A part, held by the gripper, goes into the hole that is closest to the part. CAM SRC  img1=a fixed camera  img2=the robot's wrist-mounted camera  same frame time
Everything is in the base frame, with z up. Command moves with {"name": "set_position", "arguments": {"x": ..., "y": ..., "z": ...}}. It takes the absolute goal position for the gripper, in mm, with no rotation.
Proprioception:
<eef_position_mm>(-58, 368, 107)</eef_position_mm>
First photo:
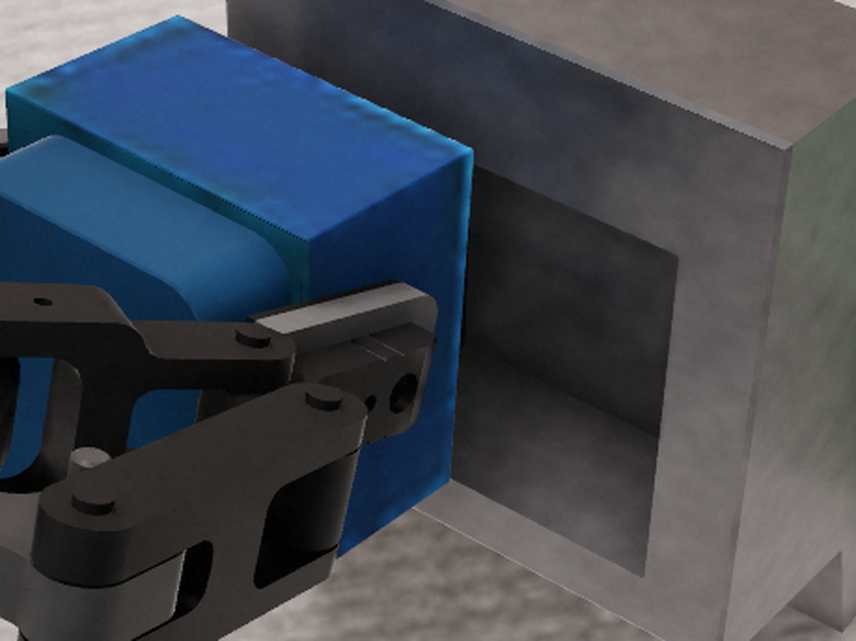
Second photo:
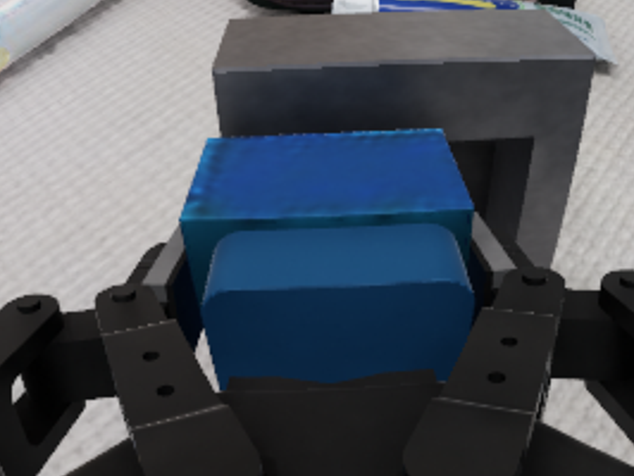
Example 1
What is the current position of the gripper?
(-58, 368, 107)
